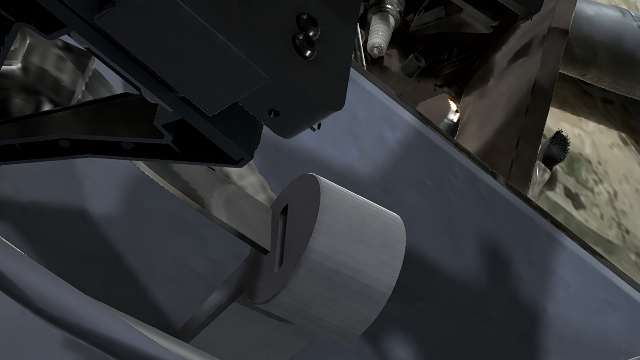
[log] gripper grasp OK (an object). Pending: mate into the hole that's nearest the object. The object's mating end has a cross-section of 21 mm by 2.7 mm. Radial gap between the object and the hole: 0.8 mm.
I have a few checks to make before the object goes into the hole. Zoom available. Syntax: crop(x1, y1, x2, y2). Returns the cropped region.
crop(100, 100, 310, 310)
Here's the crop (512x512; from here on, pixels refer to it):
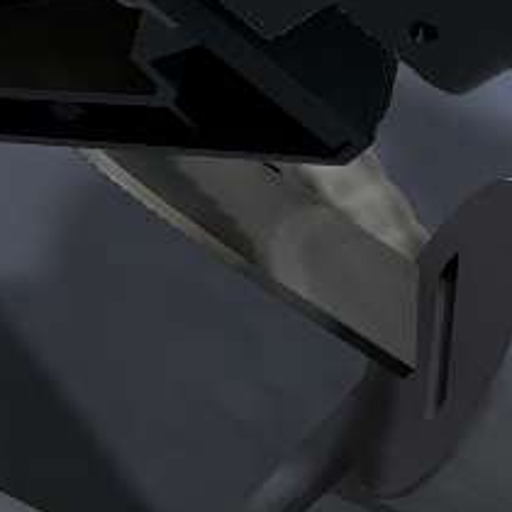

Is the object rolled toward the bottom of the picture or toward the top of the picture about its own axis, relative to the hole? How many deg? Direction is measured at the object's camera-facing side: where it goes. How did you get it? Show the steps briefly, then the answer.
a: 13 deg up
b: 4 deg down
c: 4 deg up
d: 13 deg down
Across its leading end, its midline runs from (410, 330) to (421, 317)
Matched to the hole, that would run from (410, 328) to (421, 318)
So it's rolled about 13° toward the top of the picture
Answer: a

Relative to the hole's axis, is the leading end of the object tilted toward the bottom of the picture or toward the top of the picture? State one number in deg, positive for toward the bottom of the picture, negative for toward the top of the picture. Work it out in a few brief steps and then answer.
Leading end at (415, 323)
30 mm back along its center line: (188, 194)
If it were straight, that would be at (178, 211)
The difference has a component of 19.6 px toward the top of the picture
At about 9.36 px/mm, that's 19.6 / 9.36 = 2.1 mm
Its rear end leans asin(2.1 / 30) = 4° that way, so its leading end points toward the bottom of the picture
Answer: 4

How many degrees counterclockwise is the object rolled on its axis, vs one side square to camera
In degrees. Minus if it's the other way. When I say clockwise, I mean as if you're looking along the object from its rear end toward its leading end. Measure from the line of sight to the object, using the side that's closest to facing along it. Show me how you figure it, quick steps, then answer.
Across its leading end, its midline runs from (410, 330) to (421, 317)
Square to the camera, that would run from (410, 332) to (420, 315)
So it's rolled about 31° clockwise
Answer: -31

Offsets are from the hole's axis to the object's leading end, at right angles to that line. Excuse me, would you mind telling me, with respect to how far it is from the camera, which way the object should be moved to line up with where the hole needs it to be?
Nearer the camera

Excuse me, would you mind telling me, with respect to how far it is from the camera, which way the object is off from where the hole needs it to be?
Too far from the camera
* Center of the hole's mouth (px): (442, 335)
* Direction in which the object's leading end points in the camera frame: [0.80, 0.47, 0.38]
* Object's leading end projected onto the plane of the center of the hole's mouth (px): (427, 329)
